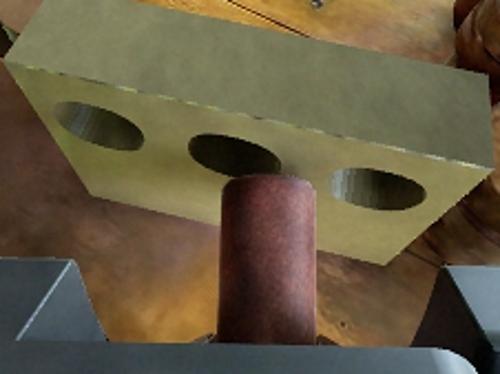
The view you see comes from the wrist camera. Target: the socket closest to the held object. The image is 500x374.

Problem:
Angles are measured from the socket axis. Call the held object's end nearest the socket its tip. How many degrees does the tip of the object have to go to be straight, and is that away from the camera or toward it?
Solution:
11°, away from the camera
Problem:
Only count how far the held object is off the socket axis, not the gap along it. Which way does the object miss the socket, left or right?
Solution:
right
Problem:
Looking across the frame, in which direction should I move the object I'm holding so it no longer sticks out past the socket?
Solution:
To the left.
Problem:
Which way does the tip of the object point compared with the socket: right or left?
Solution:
Left
